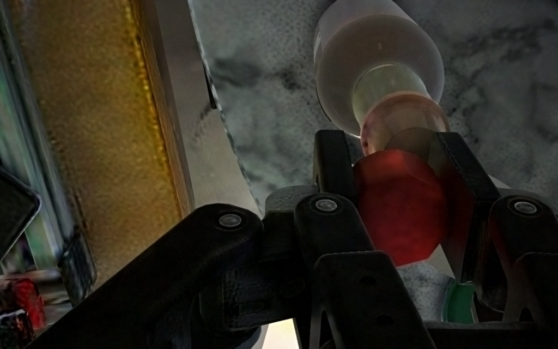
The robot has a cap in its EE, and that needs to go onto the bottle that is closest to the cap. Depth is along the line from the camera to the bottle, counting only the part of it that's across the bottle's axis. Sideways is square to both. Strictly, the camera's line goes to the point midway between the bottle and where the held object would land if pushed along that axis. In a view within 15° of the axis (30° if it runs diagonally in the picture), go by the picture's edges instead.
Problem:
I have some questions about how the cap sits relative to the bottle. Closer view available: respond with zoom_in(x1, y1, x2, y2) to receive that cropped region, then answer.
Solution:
zoom_in(250, 80, 500, 330)
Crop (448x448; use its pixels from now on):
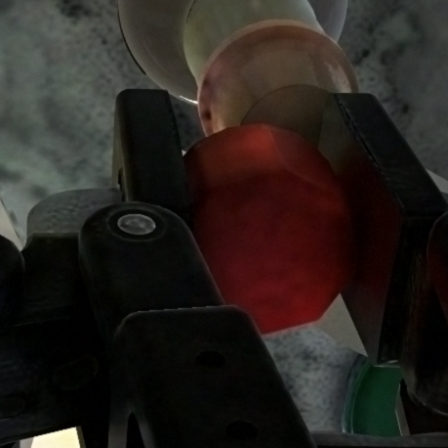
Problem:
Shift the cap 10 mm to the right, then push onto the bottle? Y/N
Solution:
No. Swing the cap's back end 5.9° nearer to the camera, pivoting on its leading end. Then make that move, and guide it straight on.
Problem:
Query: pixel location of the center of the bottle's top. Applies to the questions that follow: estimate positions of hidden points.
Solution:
[297, 142]
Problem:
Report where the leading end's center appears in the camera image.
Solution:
[247, 204]
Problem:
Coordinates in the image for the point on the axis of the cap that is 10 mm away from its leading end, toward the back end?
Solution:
[259, 241]
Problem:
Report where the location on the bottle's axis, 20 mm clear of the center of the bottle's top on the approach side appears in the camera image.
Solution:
[320, 195]
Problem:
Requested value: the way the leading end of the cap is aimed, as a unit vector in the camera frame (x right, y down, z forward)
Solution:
[-0.01, -0.46, 0.89]
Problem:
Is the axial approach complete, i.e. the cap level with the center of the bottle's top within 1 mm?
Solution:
No
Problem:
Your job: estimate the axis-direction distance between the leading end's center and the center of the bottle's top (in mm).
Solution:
15 mm
